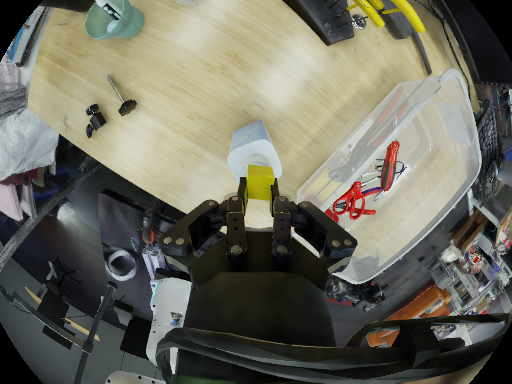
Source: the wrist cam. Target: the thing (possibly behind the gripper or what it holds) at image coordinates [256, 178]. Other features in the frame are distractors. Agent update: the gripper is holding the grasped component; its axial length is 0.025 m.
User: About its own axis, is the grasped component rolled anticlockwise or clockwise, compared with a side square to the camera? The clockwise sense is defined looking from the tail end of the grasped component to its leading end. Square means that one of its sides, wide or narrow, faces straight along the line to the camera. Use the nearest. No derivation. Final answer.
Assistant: Clockwise
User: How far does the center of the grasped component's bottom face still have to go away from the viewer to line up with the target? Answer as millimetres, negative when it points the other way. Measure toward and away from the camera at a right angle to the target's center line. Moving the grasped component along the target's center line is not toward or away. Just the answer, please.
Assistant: +3.7
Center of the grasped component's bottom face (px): [258, 176]
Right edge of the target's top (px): [274, 176]
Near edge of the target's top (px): [255, 161]
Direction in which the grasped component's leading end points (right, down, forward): [-0.03, -0.52, 0.85]
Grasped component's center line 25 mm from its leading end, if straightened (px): [259, 188]
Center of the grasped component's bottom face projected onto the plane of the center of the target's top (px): [258, 175]
